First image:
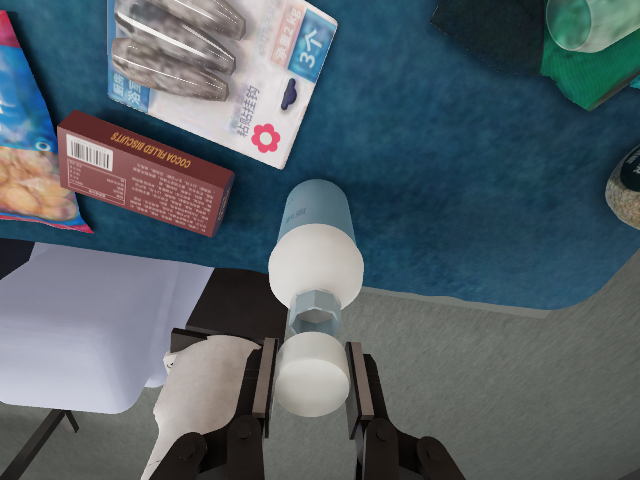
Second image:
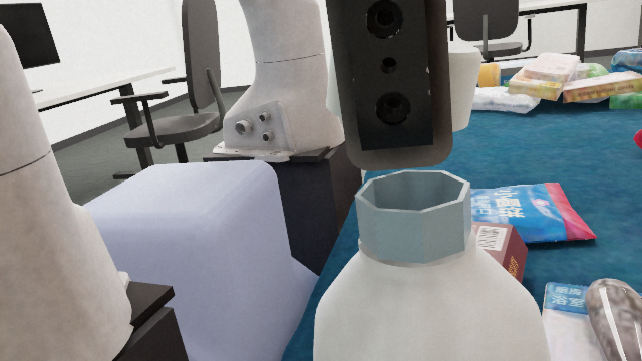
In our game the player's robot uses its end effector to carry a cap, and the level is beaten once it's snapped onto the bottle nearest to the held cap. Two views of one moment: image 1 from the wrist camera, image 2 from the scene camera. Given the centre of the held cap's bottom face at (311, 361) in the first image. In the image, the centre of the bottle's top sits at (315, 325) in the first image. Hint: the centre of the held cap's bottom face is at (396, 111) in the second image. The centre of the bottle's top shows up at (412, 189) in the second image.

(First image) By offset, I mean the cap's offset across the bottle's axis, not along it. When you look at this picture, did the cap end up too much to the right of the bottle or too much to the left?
left
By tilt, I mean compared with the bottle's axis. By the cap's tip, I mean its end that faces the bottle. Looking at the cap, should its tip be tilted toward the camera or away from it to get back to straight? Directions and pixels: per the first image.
toward
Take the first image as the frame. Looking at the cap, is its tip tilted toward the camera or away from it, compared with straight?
away
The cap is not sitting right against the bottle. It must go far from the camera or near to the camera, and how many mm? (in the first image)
Near to the camera, by 2.4 mm.
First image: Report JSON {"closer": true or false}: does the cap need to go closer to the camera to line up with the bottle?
{"closer": true}
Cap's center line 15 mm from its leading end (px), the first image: (312, 384)
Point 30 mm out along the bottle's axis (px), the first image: (314, 374)
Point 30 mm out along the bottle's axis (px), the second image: (403, 75)
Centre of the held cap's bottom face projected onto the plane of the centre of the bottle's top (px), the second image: (402, 187)
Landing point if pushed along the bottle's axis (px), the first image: (312, 328)
